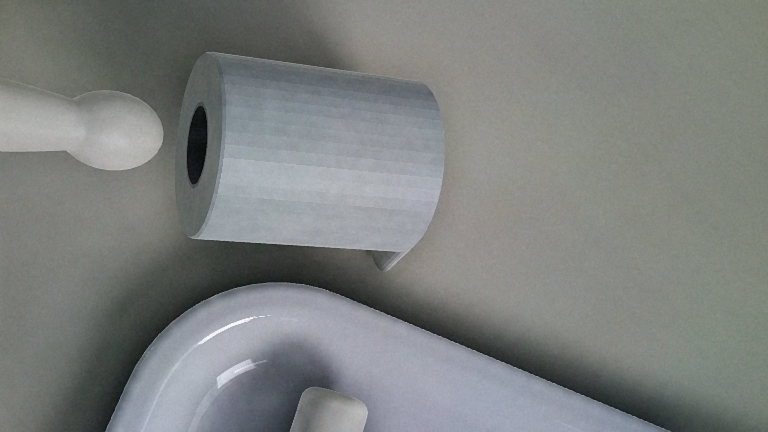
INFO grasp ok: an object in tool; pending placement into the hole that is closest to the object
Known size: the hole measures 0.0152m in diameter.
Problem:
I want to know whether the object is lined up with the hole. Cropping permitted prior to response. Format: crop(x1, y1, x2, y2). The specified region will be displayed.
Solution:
crop(0, 0, 350, 350)
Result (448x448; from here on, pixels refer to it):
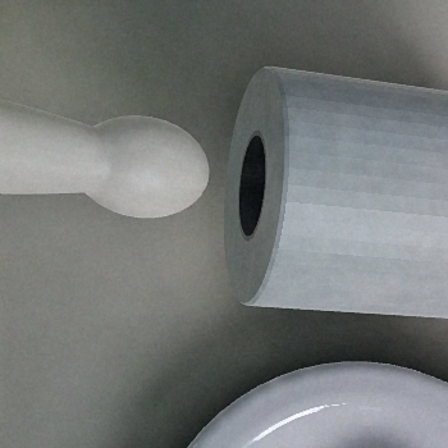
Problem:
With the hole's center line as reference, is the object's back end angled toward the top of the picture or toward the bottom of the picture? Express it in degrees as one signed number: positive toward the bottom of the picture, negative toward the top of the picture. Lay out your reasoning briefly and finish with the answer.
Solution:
Leading end at (204,175)
20 mm back along its center line: (73,157)
If it were straight, that would be at (61,161)
The difference has a component of 4.7 px toward the top of the picture
At about 7.24 px/mm, that's 4.7 / 7.24 = 0.6 mm
Its back end leans asin(0.6 / 20) = 2° that way, so its leading end points toward the bottom of the picture
Answer: -2
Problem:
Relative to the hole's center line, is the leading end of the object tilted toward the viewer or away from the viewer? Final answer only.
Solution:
away
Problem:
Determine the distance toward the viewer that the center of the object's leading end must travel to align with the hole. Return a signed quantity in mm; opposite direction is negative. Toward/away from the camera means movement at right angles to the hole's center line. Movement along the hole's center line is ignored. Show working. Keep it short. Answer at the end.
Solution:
Leading end at (204,175), hole at (251,185)
Gap along the axis ≈ 7.8 mm
Pushed straight in, it lands at (256,181)
Its miss has a component of 4.4 px toward the viewer
Scale that way ≈ 1.63 px/mm
Offset = 4.4 / 1.63 = 2.7 mm
Answer: -2.7
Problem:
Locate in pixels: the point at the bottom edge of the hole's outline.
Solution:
(247,236)
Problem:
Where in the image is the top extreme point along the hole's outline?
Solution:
(256,135)
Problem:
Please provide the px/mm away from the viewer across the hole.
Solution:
1.6
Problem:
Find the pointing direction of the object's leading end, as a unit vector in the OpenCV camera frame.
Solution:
[0.75, 0.07, 0.65]
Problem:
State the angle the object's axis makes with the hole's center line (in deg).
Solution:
17°
